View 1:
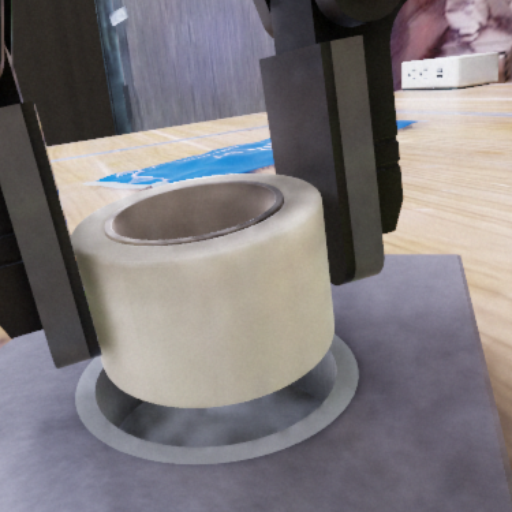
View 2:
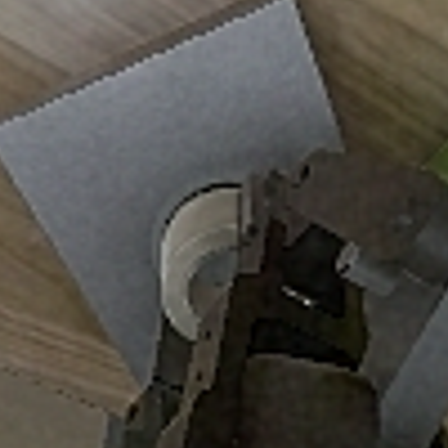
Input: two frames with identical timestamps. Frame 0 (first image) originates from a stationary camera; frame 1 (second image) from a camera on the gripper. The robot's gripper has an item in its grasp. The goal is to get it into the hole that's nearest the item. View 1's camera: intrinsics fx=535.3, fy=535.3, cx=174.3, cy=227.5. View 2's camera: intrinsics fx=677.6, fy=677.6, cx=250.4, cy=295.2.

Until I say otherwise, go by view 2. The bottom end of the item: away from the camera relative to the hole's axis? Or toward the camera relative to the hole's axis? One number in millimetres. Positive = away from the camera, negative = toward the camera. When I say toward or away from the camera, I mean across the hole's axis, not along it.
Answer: -2

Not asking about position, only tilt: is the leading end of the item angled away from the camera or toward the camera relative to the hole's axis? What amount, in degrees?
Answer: toward, 5°

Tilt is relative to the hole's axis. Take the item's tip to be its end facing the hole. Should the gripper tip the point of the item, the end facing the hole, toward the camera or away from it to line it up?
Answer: Away from it

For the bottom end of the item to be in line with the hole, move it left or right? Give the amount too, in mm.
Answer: 0 mm

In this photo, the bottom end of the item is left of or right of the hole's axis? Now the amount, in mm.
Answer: 0 mm
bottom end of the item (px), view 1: (215,333)
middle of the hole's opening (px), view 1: (213,367)
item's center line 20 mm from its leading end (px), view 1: (195,226)
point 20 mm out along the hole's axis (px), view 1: (198,259)
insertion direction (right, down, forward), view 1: [0.14, 0.96, 0.26]
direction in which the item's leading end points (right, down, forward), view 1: [0.18, 0.93, 0.32]
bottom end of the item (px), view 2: (231,249)
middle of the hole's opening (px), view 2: (231,246)
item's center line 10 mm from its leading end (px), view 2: (233,267)
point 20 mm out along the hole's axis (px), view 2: (234,278)
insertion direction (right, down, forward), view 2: [-0.08, -0.49, 0.87]
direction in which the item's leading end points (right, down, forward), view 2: [-0.09, -0.56, 0.82]
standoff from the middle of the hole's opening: 6 mm
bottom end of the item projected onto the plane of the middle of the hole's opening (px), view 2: (230,241)
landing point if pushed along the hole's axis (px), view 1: (219,362)

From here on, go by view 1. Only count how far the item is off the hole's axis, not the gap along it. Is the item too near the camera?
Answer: No

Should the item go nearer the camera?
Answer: Yes
